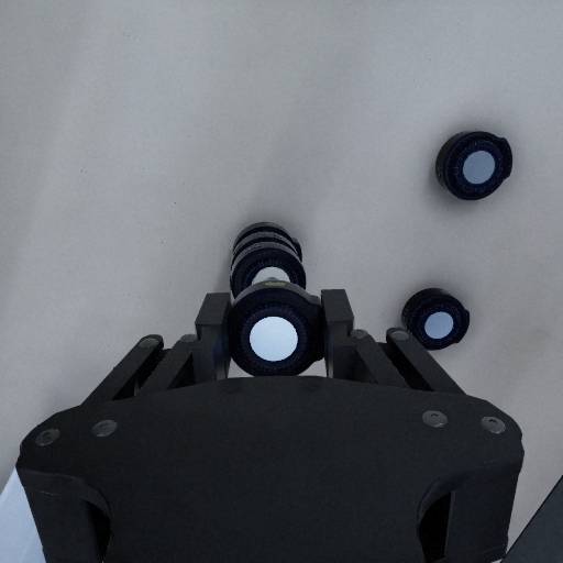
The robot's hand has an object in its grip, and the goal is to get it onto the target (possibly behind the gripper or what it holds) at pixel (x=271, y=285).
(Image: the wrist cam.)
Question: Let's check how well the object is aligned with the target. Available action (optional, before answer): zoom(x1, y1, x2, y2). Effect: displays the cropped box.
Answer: zoom(220, 240, 370, 390)
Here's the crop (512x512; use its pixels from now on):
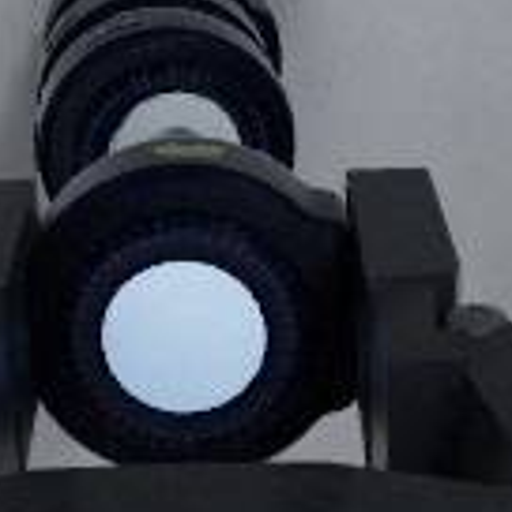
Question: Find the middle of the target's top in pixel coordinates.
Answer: [177, 156]
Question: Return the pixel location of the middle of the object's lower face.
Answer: [197, 286]
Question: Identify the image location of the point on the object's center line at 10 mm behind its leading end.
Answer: [195, 327]
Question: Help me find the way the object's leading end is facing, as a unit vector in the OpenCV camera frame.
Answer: [0.01, -0.27, 0.96]
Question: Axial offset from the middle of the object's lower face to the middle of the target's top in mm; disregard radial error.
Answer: 35.3 mm
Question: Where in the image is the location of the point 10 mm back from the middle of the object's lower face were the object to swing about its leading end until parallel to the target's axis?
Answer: [207, 334]
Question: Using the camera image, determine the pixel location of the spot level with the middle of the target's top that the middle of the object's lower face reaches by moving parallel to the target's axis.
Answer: [170, 155]
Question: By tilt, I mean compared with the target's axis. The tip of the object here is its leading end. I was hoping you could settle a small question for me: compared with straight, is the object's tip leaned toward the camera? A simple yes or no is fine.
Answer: No
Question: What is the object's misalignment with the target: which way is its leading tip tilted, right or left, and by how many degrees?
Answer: Right, 5 degrees
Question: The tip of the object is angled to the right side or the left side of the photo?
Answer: It is angled to the right side.
